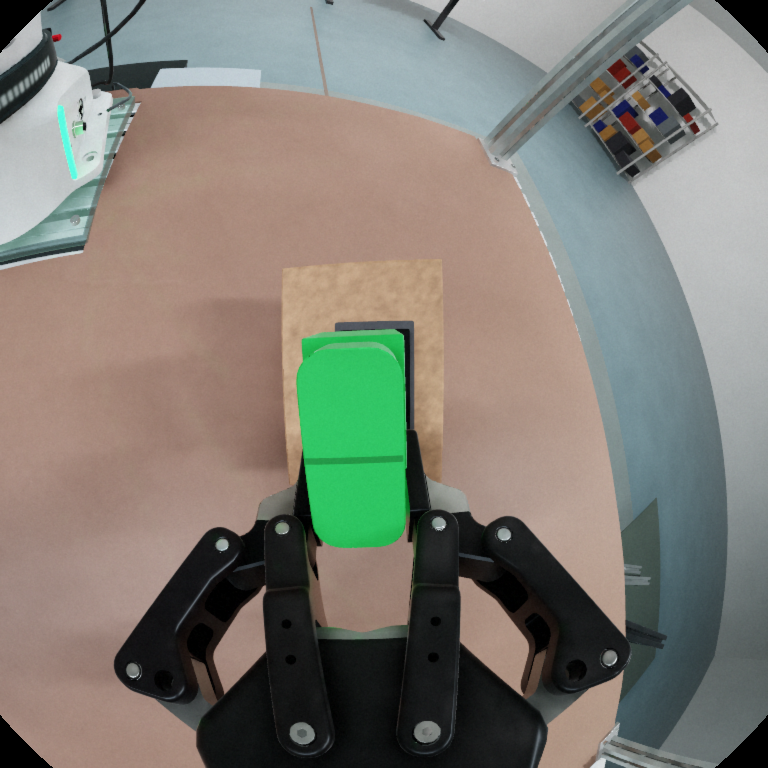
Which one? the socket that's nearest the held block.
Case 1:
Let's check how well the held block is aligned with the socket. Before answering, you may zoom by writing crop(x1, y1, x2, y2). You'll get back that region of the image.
crop(240, 270, 490, 520)
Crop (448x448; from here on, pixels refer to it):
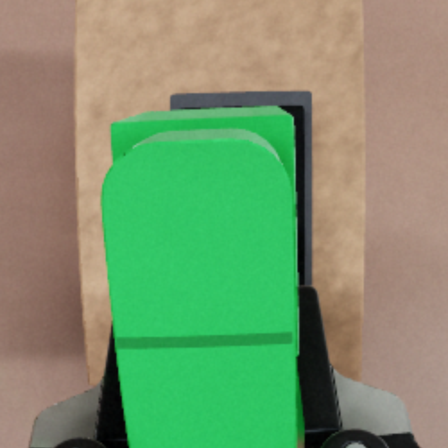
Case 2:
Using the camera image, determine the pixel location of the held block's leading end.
(216, 244)
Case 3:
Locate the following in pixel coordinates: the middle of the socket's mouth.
(240, 226)
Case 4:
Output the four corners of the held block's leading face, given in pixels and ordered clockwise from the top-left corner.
(141, 112), (280, 105), (286, 363), (161, 367)
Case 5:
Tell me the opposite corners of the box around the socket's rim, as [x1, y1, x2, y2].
[177, 105, 304, 342]
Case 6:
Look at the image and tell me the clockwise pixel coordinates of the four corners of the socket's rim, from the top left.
(177, 107), (304, 105), (304, 342), (182, 337)
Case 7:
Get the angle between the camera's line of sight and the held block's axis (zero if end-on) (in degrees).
15°
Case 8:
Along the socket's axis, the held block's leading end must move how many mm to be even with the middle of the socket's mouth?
Hard to tell from nearly end-on: roughly 24 to 43 mm. A look from the side would help.
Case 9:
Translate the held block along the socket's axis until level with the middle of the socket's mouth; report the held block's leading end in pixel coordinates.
(240, 225)
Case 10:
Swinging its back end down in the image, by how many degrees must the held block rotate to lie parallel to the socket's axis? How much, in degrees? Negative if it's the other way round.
-6
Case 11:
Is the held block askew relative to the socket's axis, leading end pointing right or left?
Left
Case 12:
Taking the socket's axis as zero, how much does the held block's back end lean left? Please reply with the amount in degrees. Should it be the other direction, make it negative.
-10
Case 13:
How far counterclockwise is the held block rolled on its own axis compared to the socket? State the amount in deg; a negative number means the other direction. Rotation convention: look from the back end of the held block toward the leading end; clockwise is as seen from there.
1
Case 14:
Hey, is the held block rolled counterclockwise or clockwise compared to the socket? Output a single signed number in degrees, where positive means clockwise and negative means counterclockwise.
-1
